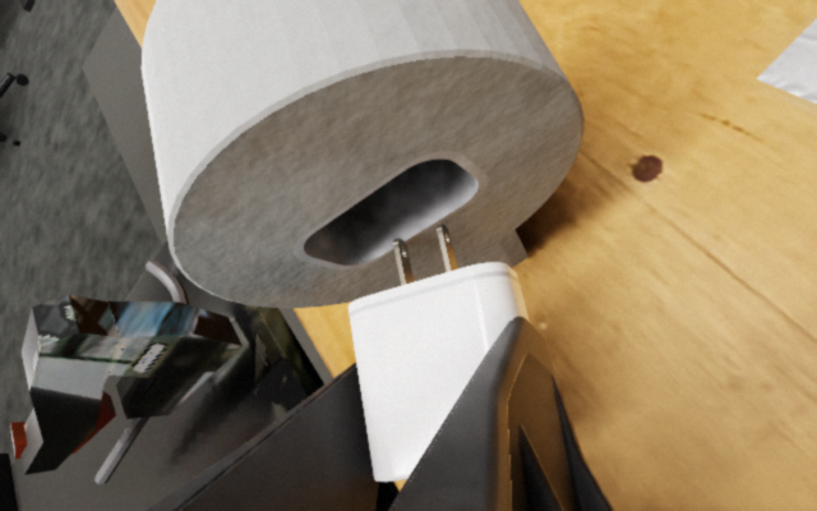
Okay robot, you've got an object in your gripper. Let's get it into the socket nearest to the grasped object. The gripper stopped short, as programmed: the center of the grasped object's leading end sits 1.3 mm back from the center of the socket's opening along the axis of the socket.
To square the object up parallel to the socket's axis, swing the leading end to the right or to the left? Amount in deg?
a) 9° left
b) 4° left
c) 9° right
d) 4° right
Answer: a

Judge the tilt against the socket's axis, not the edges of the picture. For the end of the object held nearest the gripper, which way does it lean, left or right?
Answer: left

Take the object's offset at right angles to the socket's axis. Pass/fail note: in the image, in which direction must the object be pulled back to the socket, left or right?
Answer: Left

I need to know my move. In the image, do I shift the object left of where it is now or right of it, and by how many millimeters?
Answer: Left of it, 5.7 mm

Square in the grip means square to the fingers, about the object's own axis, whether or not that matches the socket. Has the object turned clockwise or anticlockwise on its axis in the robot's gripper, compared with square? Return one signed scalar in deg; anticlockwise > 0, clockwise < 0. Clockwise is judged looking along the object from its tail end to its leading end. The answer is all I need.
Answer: -11

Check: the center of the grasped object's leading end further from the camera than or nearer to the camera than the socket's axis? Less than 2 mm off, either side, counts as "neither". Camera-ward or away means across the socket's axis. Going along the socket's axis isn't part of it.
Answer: further

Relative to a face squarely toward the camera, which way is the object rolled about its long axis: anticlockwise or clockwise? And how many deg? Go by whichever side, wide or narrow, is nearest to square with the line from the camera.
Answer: 19° anticlockwise

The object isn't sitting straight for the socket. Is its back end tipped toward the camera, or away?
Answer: Away

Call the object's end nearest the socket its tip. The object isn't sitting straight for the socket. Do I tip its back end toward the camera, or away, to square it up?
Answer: Toward

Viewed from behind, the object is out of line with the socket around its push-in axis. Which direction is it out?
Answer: Clockwise

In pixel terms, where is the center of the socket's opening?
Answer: (391, 219)

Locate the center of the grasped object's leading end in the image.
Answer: (420, 232)

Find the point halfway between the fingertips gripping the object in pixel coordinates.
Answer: (438, 350)

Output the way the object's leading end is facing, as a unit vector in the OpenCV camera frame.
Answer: [-0.18, -0.94, 0.30]

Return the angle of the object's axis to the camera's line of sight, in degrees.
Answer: 70

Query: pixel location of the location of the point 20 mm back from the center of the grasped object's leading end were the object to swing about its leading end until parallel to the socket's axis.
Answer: (446, 299)

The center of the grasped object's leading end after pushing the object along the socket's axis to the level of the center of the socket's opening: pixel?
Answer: (418, 228)
